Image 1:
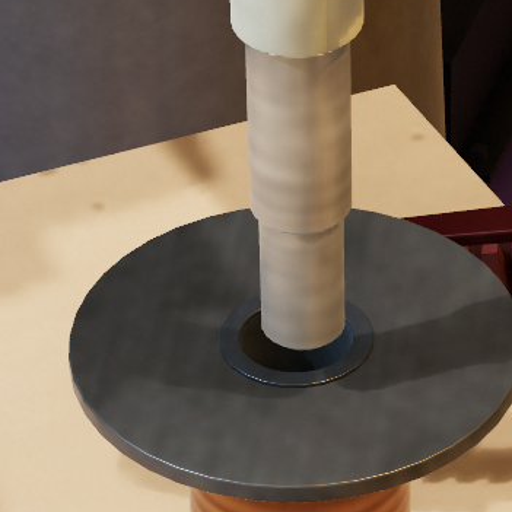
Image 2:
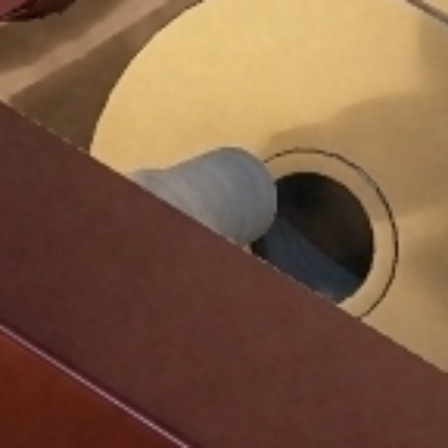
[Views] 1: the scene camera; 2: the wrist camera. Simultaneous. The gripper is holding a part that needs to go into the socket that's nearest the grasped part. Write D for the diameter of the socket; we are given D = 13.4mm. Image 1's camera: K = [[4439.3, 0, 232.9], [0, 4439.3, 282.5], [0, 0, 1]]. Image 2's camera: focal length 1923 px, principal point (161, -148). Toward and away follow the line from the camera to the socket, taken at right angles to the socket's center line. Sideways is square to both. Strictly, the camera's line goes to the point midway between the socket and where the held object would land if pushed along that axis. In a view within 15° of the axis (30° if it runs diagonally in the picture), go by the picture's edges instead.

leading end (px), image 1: (303, 329)
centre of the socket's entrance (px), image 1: (296, 336)
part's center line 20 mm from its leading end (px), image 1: (300, 195)
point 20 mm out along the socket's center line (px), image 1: (293, 203)
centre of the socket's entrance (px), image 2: (310, 239)
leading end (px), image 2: (236, 193)
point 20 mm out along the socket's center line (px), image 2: (234, 286)
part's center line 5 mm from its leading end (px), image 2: (216, 203)
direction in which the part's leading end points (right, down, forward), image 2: [0.44, -0.03, 0.90]
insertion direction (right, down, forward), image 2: [0.44, -0.04, 0.90]
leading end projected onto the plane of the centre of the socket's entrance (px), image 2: (263, 180)
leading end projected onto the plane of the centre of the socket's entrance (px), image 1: (304, 376)
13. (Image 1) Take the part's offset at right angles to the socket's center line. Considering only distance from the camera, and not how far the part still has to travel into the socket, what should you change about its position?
Move it farther from the camera
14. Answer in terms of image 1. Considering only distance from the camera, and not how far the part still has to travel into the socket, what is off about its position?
It is too close to the camera
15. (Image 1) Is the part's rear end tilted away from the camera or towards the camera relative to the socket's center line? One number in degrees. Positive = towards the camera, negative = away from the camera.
+0.8
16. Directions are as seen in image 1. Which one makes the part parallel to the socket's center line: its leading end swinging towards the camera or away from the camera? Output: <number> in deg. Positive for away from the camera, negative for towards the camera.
-0.8
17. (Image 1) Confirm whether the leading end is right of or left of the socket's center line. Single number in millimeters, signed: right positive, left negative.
+1
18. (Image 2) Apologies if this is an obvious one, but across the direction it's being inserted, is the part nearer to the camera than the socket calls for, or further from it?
further
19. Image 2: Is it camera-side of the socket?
No.
